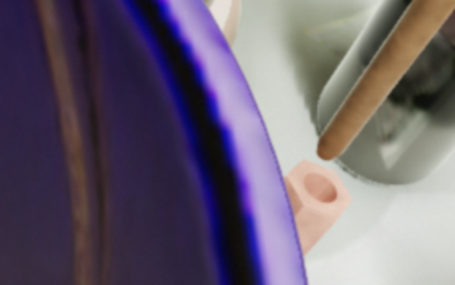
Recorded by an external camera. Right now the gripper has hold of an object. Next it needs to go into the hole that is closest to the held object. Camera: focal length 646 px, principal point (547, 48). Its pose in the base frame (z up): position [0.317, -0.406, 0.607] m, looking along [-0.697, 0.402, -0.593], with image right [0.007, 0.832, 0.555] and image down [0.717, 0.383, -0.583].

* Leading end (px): (324, 153)
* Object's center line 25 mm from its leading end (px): (415, 29)
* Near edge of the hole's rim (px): (312, 197)
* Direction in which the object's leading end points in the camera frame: [-0.60, 0.70, 0.38]
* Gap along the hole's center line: 2 mm
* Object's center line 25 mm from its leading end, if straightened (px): (433, 29)
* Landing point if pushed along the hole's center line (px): (318, 161)
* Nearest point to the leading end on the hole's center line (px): (327, 179)

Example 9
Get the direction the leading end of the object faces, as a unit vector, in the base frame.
[0.24, -0.08, -0.97]

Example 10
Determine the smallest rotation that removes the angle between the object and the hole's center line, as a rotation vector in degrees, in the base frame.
[-6, -6, -1]

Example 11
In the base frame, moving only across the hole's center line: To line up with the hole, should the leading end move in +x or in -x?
+x

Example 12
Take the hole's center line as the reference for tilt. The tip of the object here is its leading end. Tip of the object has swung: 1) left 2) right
2

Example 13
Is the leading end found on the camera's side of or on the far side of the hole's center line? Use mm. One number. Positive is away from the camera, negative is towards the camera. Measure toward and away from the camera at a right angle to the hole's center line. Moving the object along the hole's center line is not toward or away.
4

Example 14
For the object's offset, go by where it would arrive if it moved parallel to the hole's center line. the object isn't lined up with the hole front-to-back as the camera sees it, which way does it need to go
forward, toward the camera

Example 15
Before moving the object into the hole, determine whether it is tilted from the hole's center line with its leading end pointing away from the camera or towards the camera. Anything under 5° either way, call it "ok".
Away

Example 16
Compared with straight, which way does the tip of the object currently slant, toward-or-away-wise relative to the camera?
Away from the camera
